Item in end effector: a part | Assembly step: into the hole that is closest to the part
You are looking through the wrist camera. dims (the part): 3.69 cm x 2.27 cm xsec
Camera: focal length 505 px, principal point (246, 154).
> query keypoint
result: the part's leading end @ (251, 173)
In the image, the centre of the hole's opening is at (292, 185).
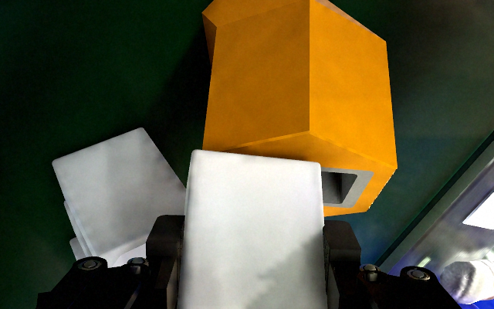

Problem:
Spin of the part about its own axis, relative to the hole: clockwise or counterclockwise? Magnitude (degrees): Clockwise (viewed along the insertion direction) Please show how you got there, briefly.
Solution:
Across its leading end, its midline runs from (189, 167) to (310, 179)
Matched to the hole, that would run from (189, 170) to (312, 176)
So it's rolled about 7° clockwise
Final answer: Clockwise, 7°
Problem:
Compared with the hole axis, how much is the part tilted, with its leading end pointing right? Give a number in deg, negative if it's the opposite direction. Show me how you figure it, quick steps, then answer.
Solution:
Leading end at (251, 173)
30 mm back along its center line: (249, 271)
If it were straight, that would be at (244, 272)
The difference has a component of 4.8 px right
At about 3.71 px/mm, that's 4.8 / 3.71 = 1.3 mm
Its back end leans asin(1.3 / 30) = 2° that way, so its leading end points left
Final answer: -2
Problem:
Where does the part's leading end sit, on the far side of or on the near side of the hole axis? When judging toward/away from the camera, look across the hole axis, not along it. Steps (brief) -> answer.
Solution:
Leading end at (251, 173), hole at (292, 185)
Gap along the axis ≈ 4.6 mm
Pushed straight in, it lands at (251, 159)
Its miss has a component of 23.9 px to the near side
Scale that way ≈ 1.41 px/mm
Offset = 23.9 / 1.41 = 17.0 mm
Final answer: Near side
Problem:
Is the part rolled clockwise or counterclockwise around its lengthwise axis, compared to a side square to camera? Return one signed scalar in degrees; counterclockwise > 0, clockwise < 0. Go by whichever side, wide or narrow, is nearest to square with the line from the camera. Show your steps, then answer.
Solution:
Across its leading end, its midline runs from (189, 167) to (310, 179)
Square to the camera, that would run from (189, 172) to (312, 174)
So it's rolled about 10° clockwise
Final answer: -10
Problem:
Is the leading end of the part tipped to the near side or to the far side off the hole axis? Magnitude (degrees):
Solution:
Far side, 2°
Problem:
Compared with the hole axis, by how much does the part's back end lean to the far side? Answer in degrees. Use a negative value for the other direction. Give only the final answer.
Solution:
-2
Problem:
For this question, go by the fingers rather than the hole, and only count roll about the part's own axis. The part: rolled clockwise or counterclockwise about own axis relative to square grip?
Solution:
Clockwise
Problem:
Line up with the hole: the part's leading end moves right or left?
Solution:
Right
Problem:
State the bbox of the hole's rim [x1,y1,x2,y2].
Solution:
[233, 164, 358, 204]
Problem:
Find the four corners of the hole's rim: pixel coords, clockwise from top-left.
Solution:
(236, 164), (358, 174), (341, 204), (233, 195)
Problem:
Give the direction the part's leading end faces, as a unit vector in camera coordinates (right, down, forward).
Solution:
[0.02, -0.86, 0.52]
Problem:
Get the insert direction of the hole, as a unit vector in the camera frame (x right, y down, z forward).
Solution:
[0.06, -0.88, 0.48]
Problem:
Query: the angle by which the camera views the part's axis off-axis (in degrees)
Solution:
61°
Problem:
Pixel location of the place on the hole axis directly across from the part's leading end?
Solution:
(292, 198)
